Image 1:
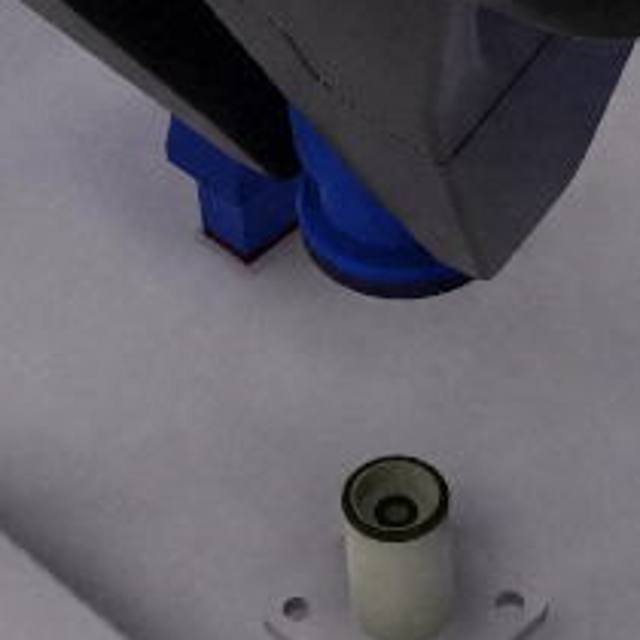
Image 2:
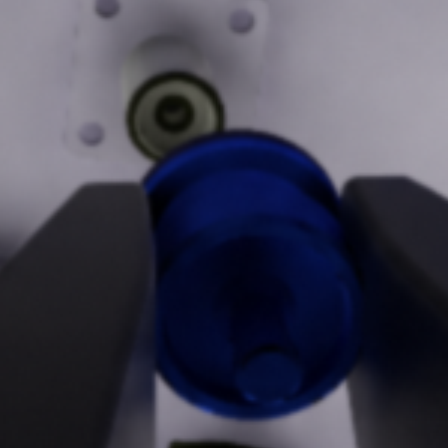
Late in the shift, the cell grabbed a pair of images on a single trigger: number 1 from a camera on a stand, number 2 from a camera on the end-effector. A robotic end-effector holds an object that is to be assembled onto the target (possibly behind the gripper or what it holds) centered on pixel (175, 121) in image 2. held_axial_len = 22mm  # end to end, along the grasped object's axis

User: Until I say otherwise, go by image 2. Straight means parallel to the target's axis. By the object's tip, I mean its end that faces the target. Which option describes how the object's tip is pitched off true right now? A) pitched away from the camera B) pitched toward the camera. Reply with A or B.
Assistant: B
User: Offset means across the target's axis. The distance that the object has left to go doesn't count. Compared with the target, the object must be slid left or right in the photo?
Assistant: Left
